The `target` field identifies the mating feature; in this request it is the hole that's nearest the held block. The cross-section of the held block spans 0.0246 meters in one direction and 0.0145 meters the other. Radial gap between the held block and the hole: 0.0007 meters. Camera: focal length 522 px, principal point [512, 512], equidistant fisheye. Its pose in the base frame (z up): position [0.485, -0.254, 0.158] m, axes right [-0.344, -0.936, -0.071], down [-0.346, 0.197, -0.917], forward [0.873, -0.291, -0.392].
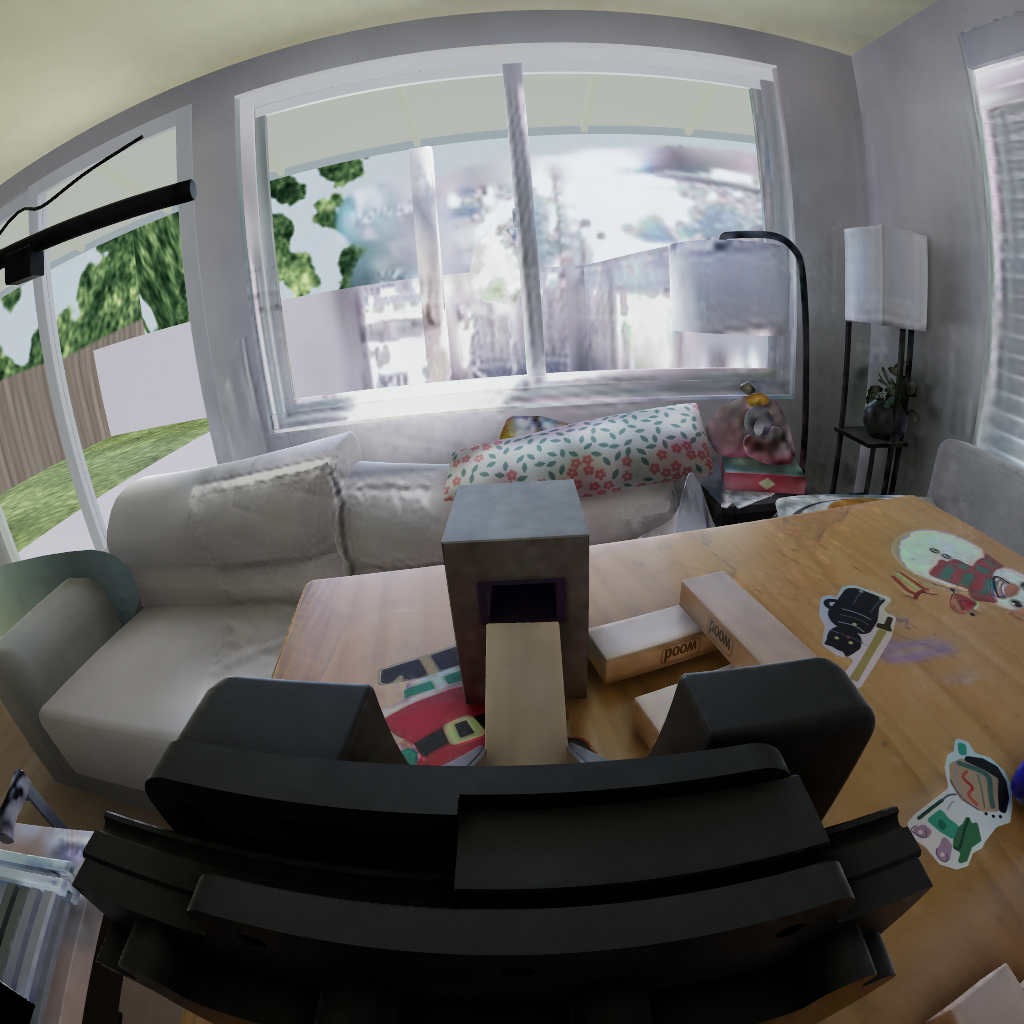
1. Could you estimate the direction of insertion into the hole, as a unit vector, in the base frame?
[0.93, -0.36, 0.00]

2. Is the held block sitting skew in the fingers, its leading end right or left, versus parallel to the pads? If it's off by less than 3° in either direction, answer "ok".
ok

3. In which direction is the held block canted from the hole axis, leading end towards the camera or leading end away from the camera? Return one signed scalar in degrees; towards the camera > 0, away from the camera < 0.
24

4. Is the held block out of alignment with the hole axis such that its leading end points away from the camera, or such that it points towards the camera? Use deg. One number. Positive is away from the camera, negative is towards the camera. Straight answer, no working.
-24

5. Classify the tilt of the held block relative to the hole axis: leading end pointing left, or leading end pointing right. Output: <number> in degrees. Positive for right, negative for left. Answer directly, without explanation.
-1

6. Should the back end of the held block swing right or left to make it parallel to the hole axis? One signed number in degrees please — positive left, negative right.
1

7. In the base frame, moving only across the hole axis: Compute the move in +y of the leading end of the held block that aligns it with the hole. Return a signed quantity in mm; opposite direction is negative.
-0.1

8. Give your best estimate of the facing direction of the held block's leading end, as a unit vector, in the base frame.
[0.85, -0.33, 0.40]

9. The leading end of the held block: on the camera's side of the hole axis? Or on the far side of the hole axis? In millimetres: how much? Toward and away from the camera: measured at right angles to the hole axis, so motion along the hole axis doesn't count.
2.3 mm to the far side

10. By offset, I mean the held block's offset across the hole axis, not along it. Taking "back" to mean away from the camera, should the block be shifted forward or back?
forward
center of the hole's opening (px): [522, 602]
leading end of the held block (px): [522, 632]
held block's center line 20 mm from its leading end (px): [524, 684]
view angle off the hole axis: 33°
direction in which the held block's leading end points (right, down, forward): [-0.02, -0.73, 0.68]
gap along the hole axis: 15.6 mm
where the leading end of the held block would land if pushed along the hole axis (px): [522, 607]
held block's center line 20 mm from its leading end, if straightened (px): [523, 669]
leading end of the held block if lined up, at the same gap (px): [522, 626]
